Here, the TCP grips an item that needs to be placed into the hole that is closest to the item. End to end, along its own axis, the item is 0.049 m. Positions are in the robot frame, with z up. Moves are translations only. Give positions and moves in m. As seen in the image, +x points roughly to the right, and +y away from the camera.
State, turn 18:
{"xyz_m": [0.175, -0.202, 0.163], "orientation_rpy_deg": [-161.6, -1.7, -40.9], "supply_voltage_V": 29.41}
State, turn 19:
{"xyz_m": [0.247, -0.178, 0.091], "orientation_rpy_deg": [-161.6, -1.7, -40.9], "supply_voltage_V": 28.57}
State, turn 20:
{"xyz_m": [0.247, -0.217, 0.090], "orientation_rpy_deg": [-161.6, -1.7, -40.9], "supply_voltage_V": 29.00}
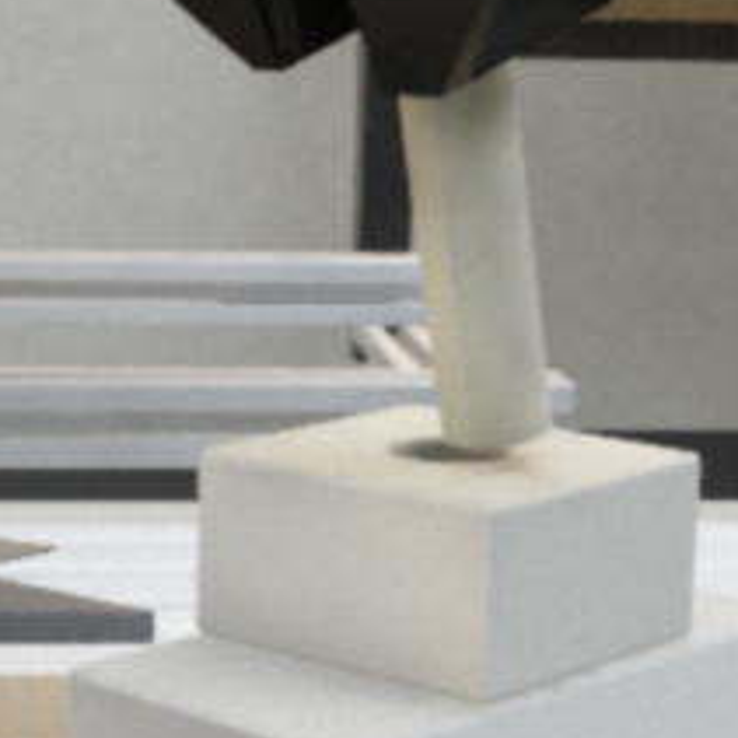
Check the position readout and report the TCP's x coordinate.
0.247 m

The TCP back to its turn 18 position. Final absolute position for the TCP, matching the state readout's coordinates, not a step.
[0.175, -0.202, 0.163]
